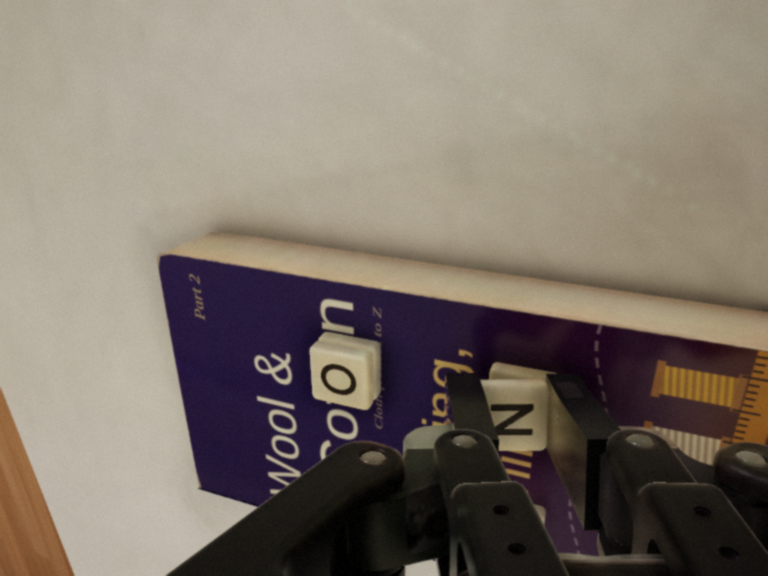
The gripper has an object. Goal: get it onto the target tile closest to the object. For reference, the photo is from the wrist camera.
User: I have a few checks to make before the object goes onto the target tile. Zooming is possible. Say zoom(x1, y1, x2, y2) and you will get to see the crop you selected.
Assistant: zoom(430, 330, 610, 510)
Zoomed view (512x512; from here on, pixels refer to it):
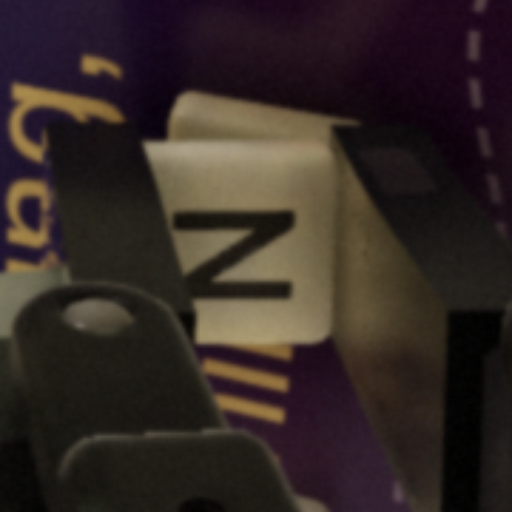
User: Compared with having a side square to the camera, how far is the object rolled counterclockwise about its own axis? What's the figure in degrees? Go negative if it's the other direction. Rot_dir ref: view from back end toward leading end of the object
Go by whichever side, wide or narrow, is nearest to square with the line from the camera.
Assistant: -19
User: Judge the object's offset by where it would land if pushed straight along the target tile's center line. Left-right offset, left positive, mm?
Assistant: 2.4 mm
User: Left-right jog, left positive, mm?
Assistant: -2.4 mm
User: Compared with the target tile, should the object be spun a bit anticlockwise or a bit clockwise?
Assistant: clockwise
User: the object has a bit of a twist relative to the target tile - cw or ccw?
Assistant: ccw
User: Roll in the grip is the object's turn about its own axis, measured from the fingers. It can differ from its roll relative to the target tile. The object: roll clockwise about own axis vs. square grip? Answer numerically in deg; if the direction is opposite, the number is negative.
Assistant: -1
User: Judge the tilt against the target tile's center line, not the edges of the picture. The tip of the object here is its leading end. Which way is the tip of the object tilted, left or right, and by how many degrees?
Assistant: Left, 17 degrees
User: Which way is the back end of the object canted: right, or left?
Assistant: It's canted right.
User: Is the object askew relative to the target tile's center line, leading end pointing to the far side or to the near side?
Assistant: Far side
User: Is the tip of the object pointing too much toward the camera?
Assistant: No
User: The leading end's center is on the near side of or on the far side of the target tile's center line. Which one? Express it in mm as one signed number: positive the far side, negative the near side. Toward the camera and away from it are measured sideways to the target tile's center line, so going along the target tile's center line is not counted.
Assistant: -0.9
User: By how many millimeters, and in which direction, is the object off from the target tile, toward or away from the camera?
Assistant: 0.9 mm toward the camera
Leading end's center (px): (225, 233)
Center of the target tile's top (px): (259, 211)
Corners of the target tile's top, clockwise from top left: (166, 109), (372, 147), (350, 312), (155, 269)
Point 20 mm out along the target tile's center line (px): (220, 340)
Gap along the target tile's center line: 6.2 mm
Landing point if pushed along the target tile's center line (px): (236, 196)
